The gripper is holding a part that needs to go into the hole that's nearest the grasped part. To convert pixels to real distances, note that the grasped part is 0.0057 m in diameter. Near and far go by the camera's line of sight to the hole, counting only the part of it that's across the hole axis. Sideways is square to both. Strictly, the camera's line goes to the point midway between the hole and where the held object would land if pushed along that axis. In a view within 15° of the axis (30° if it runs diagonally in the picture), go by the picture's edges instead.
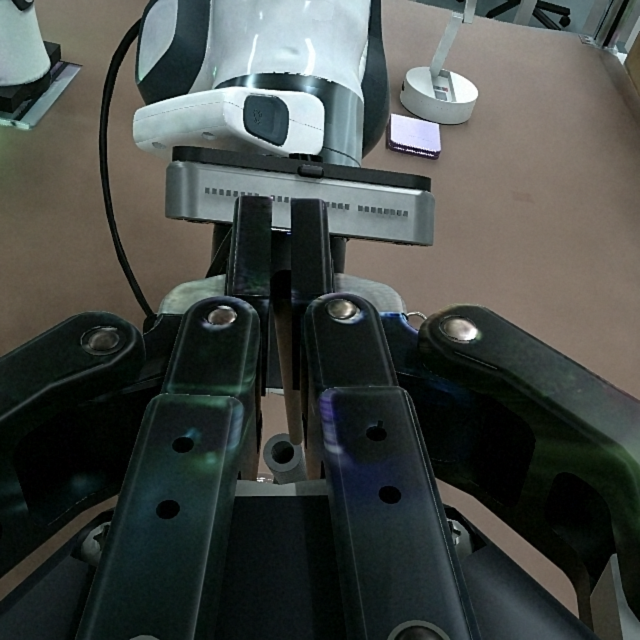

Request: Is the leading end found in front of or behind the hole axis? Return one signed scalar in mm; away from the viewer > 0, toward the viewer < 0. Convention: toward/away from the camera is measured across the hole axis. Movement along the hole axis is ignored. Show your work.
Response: Leading end at (296, 438), hole at (282, 452)
Gap along the axis ≈ 29.9 mm
Pushed straight in, it lands at (303, 455)
Its miss has a component of 11.9 px toward the viewer
Scale that way ≈ 2.08 px/mm
Offset = 11.9 / 2.08 = 5.7 mm
So: -5.7
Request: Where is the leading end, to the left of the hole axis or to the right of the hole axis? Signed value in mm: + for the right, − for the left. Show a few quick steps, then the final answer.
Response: Leading end at (296, 438), hole at (282, 452)
Gap along the axis ≈ 29.9 mm
Pushed straight in, it lands at (303, 455)
Its miss has a component of 17.5 px to the right
Scale that way ≈ 2.14 px/mm
Offset = 17.5 / 2.14 = 8.2 mm
So: +8.2
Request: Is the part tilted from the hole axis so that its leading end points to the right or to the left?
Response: Left
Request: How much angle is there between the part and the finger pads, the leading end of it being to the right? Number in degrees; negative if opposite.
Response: +1
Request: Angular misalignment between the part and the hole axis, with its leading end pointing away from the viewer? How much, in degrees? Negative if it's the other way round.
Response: +8
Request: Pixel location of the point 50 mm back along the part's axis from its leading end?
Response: (294, 417)
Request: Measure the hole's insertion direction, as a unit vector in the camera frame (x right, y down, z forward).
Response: [0.08, 0.41, 0.91]
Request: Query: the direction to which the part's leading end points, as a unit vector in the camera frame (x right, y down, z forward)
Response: [-0.02, 0.31, 0.95]
